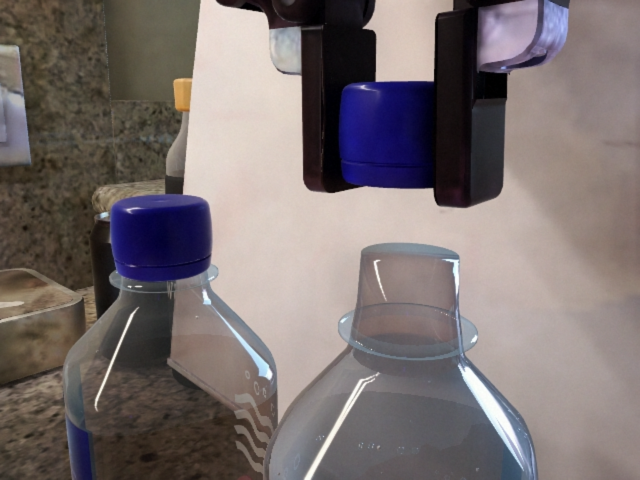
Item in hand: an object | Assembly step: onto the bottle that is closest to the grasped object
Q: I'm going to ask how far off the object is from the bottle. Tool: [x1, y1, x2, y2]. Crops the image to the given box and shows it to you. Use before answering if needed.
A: [290, 50, 550, 310]
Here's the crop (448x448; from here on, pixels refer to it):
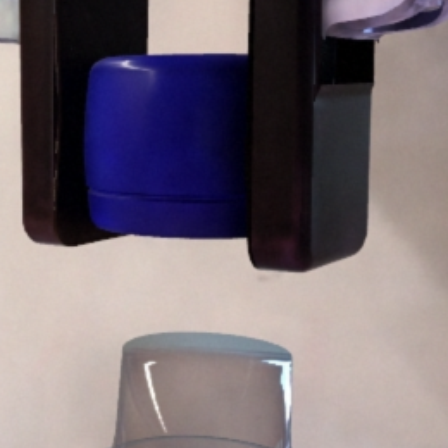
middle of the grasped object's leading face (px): [196, 225]
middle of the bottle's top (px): [206, 350]
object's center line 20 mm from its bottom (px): [201, 71]
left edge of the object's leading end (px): [90, 223]
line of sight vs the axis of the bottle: 75.6°
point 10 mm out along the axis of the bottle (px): [209, 278]
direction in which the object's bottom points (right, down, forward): [0.00, 0.97, 0.23]
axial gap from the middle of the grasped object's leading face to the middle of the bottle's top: 16.7 mm
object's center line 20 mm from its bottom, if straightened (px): [202, 71]
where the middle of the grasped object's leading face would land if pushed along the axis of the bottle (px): [191, 345]
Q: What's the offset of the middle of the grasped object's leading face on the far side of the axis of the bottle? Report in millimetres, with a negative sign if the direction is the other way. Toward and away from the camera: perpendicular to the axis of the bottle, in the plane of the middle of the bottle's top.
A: 2.7
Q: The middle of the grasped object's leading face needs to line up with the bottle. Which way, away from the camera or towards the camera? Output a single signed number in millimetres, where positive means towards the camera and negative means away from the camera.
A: 2.7
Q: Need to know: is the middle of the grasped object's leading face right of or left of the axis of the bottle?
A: left
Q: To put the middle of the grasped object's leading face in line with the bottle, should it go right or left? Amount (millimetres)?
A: right, 2.0 mm
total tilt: 0.5°
